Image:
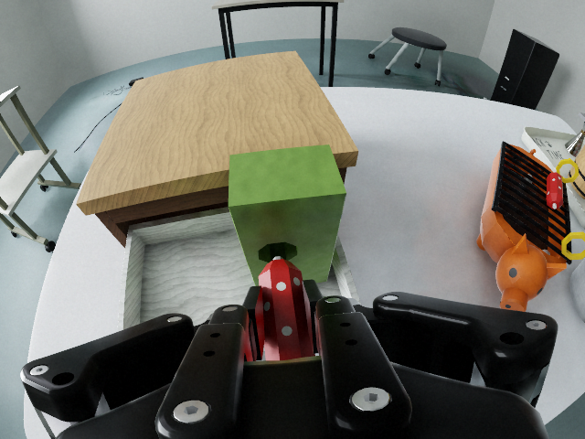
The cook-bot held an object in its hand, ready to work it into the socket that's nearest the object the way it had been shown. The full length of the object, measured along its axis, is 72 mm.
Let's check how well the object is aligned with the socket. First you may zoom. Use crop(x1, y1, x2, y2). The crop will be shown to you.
crop(140, 190, 360, 410)
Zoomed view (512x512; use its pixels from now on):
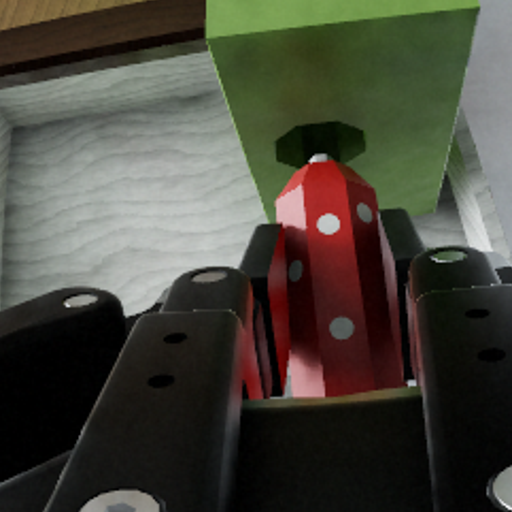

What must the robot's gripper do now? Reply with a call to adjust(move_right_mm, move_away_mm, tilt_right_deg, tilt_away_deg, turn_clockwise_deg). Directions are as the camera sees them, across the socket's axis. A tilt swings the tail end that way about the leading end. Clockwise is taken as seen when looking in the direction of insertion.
adjust(0.2, 3.3, 0, 3, 0)
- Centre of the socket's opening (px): (320, 147)
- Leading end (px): (321, 159)
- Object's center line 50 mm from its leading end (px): (347, 370)
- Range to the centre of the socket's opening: 15.5 cm
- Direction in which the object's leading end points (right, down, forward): [-0.13, -0.77, 0.62]
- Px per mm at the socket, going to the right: 4.1
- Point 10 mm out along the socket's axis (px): (324, 184)
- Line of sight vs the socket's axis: 60.9°
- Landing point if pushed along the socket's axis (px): (318, 140)
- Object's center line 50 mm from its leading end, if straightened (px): (348, 372)
